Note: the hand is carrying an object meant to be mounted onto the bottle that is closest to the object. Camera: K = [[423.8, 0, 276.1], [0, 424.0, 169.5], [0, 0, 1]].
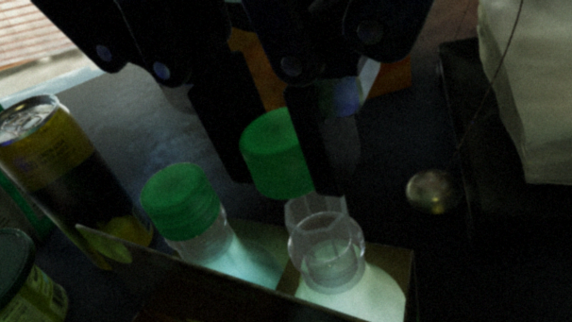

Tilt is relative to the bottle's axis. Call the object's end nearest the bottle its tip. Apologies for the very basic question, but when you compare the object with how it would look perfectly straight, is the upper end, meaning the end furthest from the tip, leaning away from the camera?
Yes
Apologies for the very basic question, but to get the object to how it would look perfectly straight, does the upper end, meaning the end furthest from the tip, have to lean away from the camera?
No
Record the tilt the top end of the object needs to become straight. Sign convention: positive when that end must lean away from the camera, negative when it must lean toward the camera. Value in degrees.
-3°
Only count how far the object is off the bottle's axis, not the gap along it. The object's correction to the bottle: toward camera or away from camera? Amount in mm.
Toward camera, 11.2 mm.
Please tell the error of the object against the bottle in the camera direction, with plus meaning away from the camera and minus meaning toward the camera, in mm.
+11.2 mm
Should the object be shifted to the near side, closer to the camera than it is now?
Yes
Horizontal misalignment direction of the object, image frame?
left
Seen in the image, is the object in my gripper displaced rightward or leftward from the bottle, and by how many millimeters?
Leftward, 2.5 mm
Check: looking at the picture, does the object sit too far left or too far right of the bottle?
Too far left
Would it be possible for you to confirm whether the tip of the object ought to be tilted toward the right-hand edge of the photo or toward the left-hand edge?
It ought to be tilted toward the left-hand edge.
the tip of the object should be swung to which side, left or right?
left
